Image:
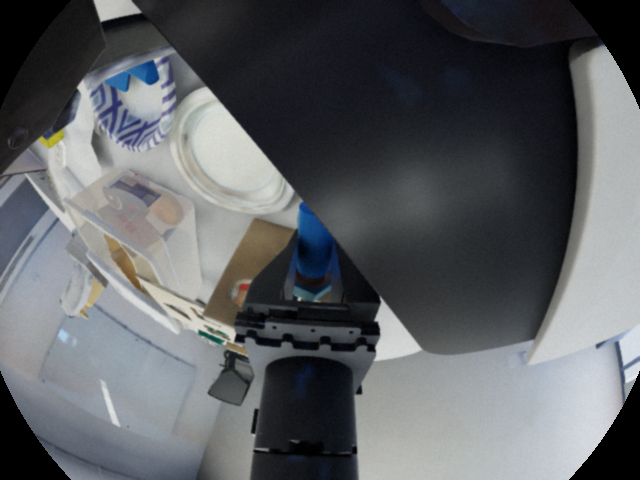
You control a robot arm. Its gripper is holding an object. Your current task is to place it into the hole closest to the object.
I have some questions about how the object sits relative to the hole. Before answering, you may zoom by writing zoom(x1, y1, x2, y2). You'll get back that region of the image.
zoom(250, 210, 360, 320)
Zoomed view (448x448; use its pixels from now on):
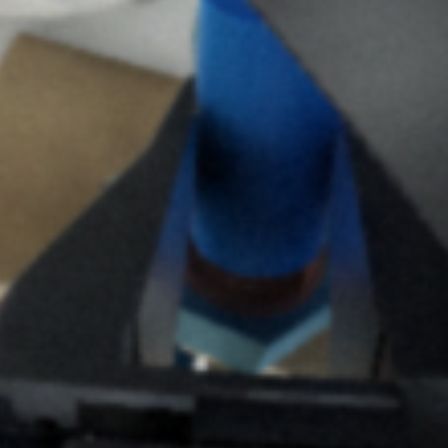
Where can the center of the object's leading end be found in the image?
(258, 232)
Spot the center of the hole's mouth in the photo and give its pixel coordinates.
(249, 245)
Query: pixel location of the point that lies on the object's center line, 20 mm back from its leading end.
(264, 159)
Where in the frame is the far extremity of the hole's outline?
(269, 194)
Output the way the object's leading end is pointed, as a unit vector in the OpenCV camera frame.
[-0.08, 0.82, 0.56]
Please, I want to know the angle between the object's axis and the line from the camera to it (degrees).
49.2 degrees
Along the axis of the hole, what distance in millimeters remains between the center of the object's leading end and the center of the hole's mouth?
9 mm
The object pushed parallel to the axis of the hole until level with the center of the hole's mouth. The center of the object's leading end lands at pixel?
(250, 252)
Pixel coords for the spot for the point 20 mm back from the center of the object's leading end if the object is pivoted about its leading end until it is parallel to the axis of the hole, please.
(278, 181)
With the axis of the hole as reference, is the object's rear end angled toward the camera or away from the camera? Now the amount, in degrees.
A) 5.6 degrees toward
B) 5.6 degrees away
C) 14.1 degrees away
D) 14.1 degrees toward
C
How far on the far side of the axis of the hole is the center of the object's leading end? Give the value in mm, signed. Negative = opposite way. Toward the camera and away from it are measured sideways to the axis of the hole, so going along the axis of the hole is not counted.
-2
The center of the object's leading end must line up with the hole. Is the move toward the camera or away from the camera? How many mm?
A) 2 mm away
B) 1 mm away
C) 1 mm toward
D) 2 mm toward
A
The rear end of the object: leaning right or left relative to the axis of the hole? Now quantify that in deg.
left, 12.5 degrees
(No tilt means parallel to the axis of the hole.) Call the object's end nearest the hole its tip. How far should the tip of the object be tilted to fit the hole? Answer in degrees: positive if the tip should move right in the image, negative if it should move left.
-12.5°
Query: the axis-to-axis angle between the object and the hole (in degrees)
18.8 degrees
